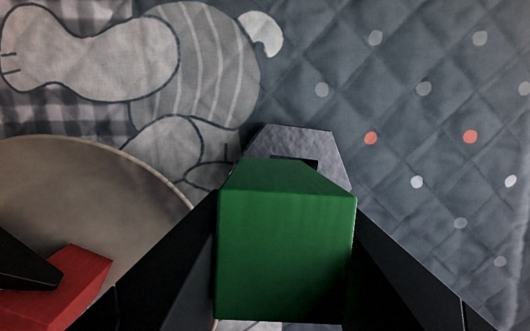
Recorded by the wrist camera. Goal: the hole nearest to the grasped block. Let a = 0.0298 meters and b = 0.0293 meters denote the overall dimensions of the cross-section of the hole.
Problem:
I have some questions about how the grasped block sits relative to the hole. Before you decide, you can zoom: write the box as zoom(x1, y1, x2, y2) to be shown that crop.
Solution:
zoom(160, 101, 390, 331)
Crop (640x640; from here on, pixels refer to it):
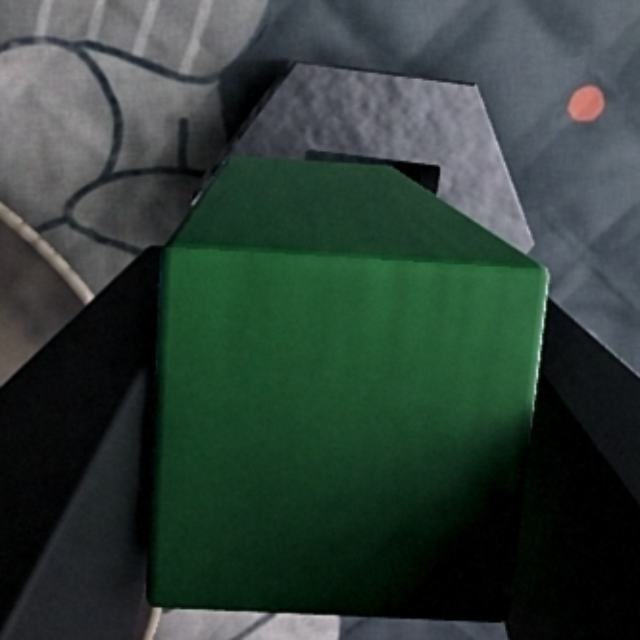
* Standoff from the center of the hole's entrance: 32 mm
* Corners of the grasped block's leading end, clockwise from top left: [227, 154], [393, 165], [379, 327], [218, 318]
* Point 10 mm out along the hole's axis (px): [370, 236]
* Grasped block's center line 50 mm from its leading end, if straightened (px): [332, 378]
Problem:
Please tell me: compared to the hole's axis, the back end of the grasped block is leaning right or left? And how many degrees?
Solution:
Left, 1°
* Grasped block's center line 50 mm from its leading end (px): [325, 353]
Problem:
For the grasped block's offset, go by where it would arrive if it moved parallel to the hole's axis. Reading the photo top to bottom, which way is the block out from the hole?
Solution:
Toward the top
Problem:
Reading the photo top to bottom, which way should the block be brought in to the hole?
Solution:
Toward the bottom
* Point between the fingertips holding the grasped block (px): [313, 293]
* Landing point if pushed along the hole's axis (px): [296, 203]
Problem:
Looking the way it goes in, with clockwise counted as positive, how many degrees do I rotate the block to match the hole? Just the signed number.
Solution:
+3
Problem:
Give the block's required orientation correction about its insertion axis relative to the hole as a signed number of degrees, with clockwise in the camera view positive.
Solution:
3°
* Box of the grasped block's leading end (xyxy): [218, 154, 393, 327]
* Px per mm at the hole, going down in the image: 4.5
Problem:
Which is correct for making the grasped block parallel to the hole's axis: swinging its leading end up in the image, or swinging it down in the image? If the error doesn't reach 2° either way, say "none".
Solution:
Up
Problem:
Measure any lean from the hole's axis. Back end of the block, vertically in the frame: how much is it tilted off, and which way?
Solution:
3°, up
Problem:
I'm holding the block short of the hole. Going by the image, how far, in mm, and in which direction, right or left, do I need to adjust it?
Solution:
14 mm, right
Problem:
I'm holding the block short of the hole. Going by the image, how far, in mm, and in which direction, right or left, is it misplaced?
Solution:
14 mm, left
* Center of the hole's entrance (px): [363, 225]
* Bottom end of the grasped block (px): [304, 242]
